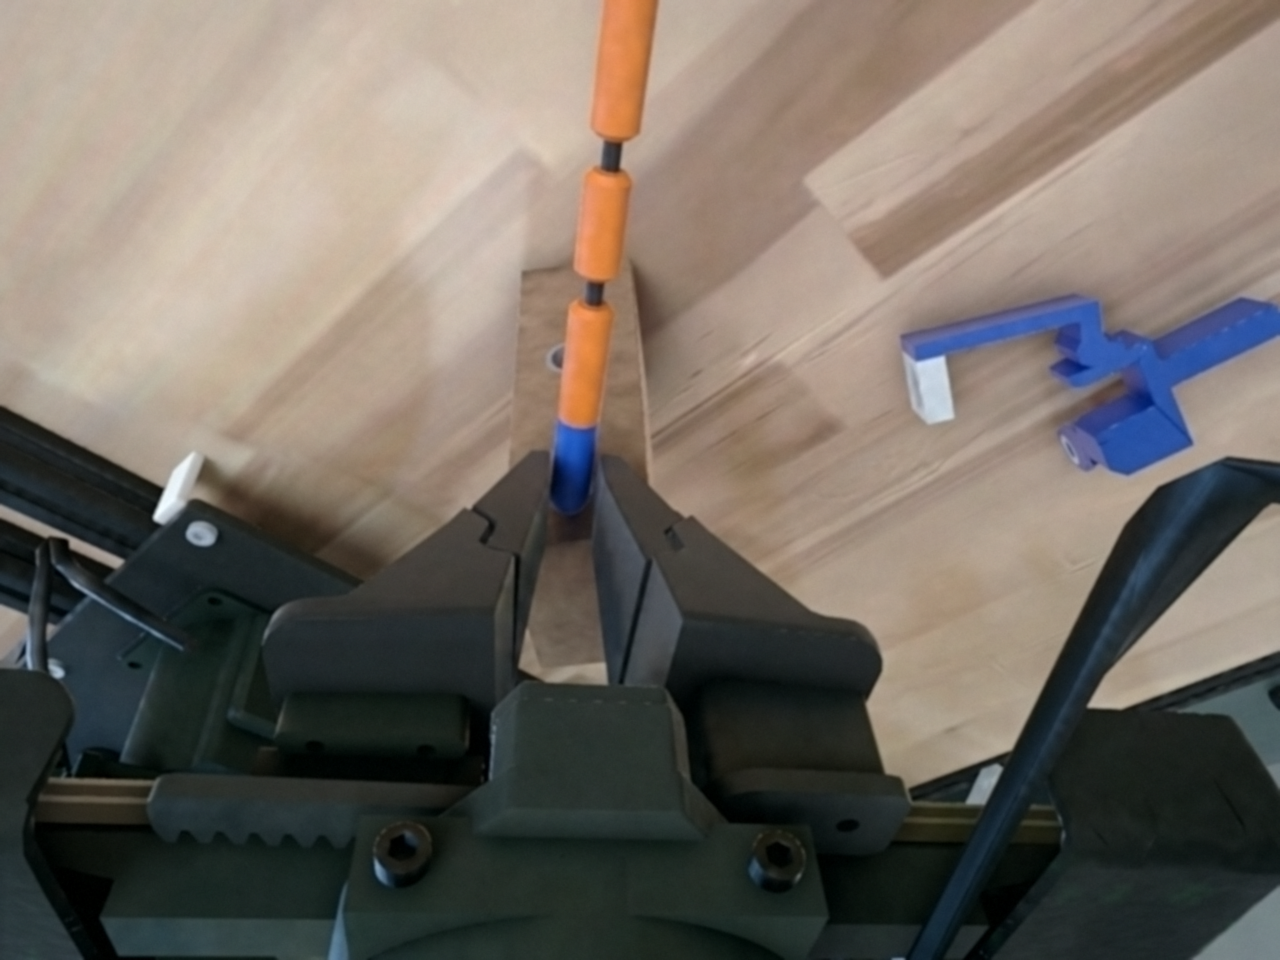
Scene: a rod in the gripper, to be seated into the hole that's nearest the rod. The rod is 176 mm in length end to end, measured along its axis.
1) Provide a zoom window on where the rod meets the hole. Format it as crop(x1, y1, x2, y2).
crop(430, 370, 650, 590)
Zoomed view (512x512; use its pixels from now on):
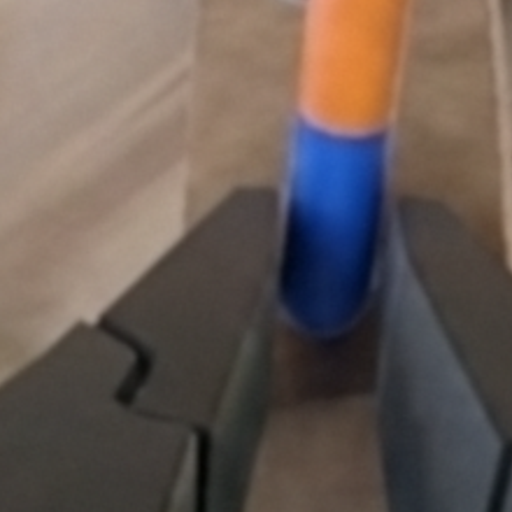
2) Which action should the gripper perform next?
Tilt the rod's tail end 15° left and 6° closer to the camera, pivoting on its leading end. Move the rod 1.6 mm right and 6.8 mm farther from the camera. Then push it straight in.
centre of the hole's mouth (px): (326, 278)
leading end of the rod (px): (319, 326)
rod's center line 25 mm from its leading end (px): (348, 96)
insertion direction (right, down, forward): [0.09, 0.68, 0.72]
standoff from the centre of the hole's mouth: 1.2 mm
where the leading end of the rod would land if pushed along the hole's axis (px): (321, 334)
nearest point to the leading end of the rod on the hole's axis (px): (324, 269)
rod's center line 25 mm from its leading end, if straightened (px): (272, 124)
